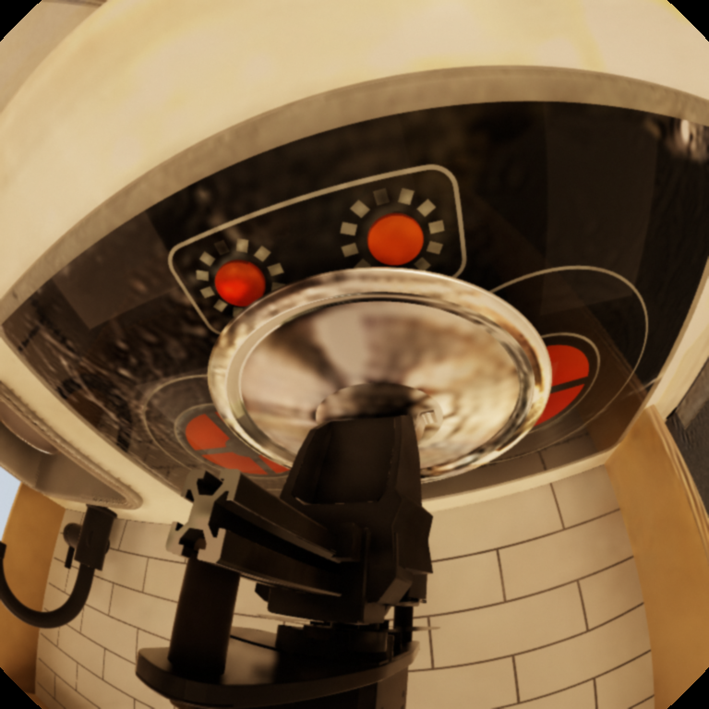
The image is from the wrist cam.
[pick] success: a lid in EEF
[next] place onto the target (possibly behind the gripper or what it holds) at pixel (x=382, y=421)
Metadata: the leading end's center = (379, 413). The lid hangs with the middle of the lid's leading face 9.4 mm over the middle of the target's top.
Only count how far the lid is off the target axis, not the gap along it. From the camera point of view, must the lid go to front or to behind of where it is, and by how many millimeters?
To behind, 18 mm
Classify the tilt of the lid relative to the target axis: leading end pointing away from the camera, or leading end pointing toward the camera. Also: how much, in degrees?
1° toward
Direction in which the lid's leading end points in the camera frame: [0.06, -0.71, 0.70]
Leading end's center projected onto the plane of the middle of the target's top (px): (377, 389)
